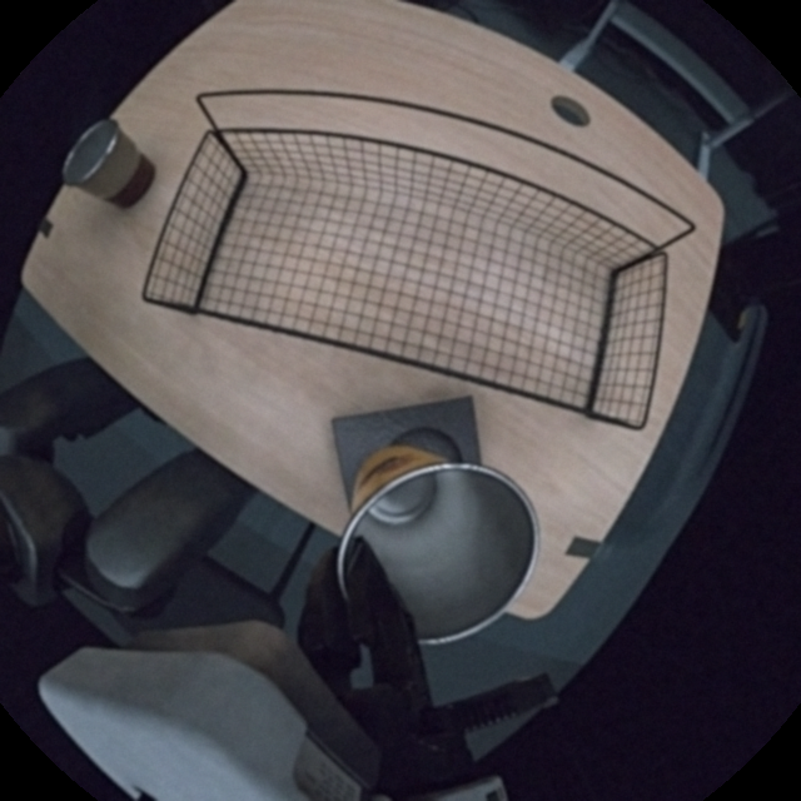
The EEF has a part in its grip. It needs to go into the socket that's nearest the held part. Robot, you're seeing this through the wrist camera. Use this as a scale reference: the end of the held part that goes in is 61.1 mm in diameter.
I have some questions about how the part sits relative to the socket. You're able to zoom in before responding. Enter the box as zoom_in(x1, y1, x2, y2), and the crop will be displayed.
zoom_in(250, 360, 500, 610)
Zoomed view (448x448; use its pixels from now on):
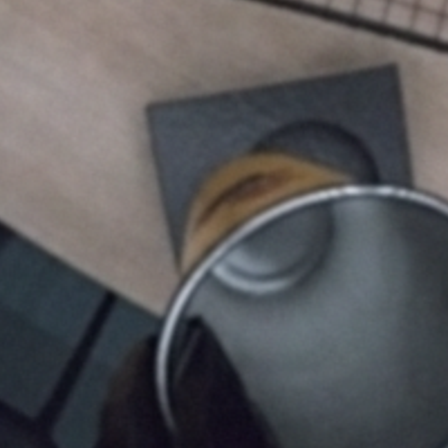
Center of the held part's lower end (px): (264, 228)
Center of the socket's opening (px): (309, 191)
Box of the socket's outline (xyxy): [236, 120, 379, 259]
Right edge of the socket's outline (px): (379, 175)
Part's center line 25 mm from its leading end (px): (276, 248)
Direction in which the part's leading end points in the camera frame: [-0.17, -0.04, 0.98]
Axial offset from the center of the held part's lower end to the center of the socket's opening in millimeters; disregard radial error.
Hard to tell at this size: probably 13 to 40 mm. A closer look would help.
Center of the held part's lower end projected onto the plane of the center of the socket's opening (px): (263, 210)
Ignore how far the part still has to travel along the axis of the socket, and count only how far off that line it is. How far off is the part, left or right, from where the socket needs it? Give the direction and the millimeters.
20.6 mm left
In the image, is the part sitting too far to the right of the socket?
No
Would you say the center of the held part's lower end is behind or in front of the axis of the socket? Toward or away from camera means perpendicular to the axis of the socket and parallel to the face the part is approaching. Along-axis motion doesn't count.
Behind
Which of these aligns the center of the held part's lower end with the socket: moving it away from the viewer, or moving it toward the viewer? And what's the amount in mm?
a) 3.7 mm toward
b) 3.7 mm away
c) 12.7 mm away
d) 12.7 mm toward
a
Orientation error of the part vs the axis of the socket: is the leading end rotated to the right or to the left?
Left
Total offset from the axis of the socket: 21.0 mm
